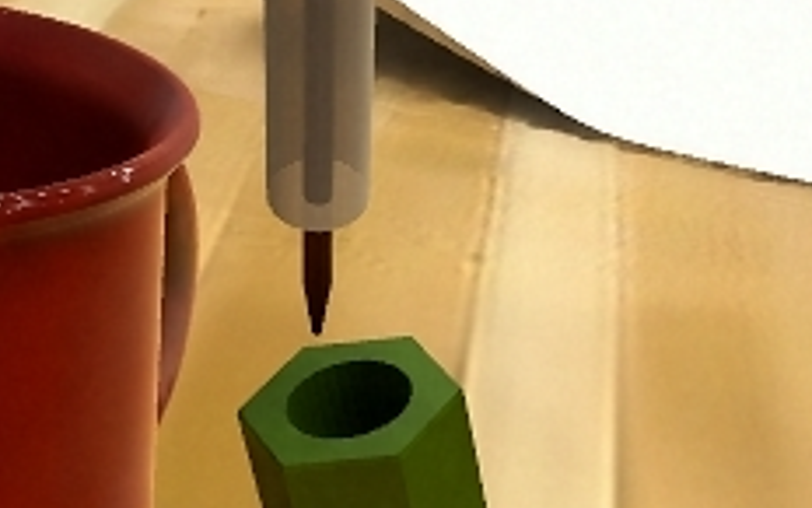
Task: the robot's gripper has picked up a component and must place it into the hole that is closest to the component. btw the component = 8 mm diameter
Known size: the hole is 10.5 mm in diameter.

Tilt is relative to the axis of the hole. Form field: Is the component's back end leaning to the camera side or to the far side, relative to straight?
The back end leans 15° to the camera side.
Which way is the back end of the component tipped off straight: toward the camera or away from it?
The back end is tipped toward the camera.
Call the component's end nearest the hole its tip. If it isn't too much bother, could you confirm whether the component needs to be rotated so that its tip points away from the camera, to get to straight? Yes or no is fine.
No
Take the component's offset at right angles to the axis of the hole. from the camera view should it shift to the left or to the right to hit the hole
to the right
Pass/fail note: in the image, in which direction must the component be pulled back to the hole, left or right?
Right
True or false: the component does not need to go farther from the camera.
True
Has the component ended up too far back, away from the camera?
Yes
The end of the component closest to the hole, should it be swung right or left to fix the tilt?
It should be swung right.
